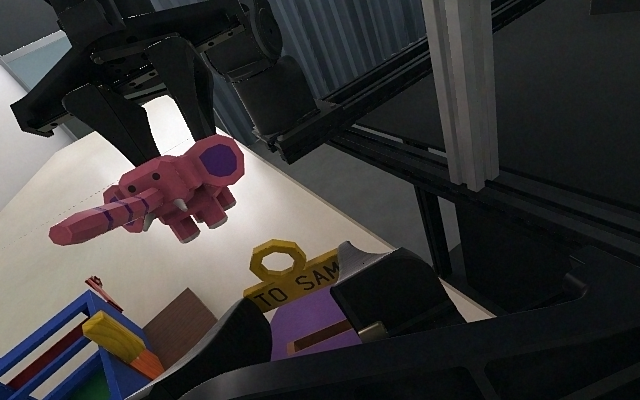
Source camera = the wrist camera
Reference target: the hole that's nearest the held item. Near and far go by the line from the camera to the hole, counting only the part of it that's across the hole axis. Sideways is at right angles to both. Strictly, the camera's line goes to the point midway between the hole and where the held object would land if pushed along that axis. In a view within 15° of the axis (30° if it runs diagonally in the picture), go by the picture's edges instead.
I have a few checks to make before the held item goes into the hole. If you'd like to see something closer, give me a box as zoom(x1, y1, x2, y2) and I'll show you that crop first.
zoom(220, 170, 450, 400)
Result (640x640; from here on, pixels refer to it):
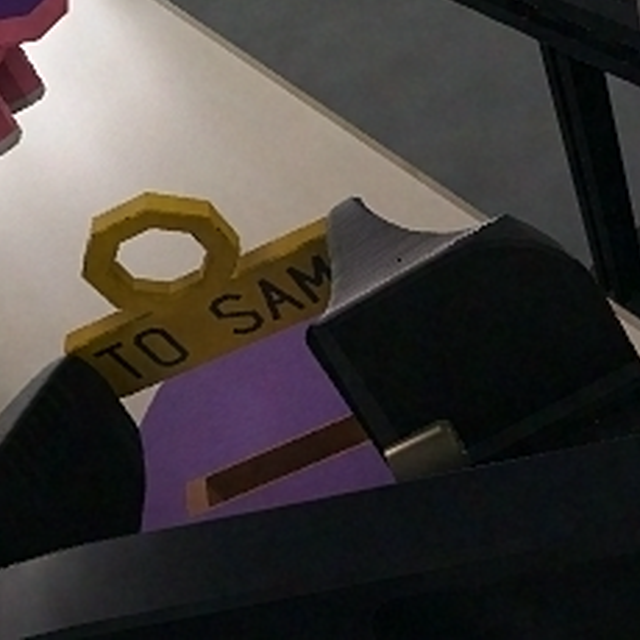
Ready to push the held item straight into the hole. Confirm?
No. Tilt the held item's back end 7° to the right, pivoting on its lower end. Turn it 6° anticlockwise, as seen from its back end. Shift the held item 3.6 mm to the right and 6.4 mm nearer to the camera. Then guide it straight in.
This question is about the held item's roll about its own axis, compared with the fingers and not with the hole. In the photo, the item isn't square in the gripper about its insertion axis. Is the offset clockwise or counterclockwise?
Clockwise
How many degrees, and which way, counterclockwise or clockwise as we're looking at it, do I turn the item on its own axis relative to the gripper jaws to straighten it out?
7 degrees counterclockwise
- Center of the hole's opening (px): [333, 438]
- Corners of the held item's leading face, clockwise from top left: [121, 381], [369, 273], [374, 292], [120, 401]
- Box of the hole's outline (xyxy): [204, 369, 469, 508]
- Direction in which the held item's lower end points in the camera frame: [0.47, 0.67, 0.57]
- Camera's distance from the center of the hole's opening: 17.3 cm
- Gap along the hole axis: 28.3 mm
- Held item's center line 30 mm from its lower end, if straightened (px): [163, 224]
